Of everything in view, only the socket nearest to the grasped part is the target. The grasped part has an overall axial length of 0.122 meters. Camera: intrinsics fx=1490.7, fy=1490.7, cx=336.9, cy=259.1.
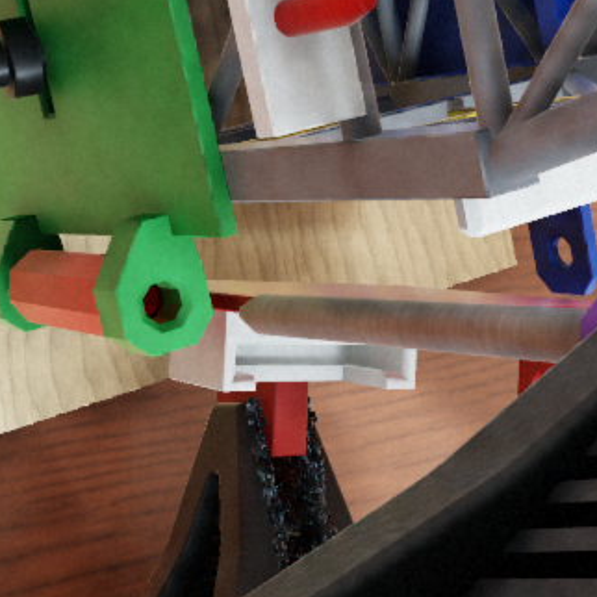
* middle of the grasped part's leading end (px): (244, 312)
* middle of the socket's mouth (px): (165, 302)
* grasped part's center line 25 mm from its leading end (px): (333, 319)
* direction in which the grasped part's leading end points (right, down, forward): [-0.53, 0.00, 0.85]
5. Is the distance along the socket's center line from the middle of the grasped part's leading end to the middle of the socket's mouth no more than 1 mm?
no
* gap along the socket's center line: 24.7 mm
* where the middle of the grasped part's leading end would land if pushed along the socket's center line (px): (174, 304)
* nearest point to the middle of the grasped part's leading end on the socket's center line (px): (235, 311)
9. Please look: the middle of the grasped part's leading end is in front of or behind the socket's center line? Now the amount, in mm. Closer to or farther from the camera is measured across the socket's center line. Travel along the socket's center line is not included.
1.6 mm behind
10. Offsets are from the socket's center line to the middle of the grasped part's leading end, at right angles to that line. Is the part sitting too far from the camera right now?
Yes
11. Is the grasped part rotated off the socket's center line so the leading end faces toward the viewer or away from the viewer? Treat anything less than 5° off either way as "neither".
neither
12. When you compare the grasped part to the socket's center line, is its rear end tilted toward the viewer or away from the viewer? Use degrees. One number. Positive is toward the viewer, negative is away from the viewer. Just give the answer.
-1
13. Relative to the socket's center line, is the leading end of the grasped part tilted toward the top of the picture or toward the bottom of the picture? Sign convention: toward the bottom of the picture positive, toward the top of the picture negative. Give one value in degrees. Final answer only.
1
